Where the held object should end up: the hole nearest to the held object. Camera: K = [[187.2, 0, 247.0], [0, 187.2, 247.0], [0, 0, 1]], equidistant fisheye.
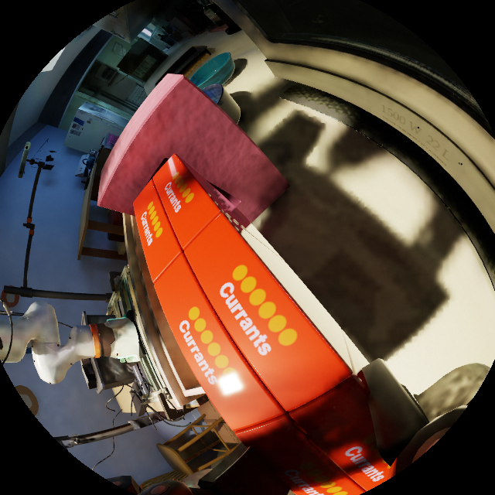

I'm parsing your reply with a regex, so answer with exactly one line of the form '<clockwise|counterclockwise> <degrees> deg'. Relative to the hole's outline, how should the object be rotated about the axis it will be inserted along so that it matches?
counterclockwise 8.9 deg

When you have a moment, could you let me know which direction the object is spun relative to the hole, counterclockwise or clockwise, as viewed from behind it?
Clockwise

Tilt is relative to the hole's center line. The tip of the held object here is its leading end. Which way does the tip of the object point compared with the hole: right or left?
Left

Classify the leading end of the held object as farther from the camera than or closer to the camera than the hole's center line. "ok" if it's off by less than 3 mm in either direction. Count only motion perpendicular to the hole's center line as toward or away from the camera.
Closer

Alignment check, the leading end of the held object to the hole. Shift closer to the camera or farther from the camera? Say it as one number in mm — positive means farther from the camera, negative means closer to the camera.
5

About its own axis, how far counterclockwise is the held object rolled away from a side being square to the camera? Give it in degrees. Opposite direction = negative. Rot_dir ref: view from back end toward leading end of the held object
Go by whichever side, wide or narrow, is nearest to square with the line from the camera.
16.8

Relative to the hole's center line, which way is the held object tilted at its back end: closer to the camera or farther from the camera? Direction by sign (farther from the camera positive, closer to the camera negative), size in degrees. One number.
-4.1

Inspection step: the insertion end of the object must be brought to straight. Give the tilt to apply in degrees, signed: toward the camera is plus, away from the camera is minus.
4.1°
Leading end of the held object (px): (195, 207)
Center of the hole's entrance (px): (193, 202)
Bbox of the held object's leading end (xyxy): [132, 152, 242, 243]
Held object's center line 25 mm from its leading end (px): (212, 232)
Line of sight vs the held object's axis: 41.3 deg
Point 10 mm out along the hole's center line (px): (198, 211)
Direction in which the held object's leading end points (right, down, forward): [-0.54, -0.68, 0.49]
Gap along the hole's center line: 11 mm
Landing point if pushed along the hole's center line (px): (190, 197)
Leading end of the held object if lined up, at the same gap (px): (199, 212)
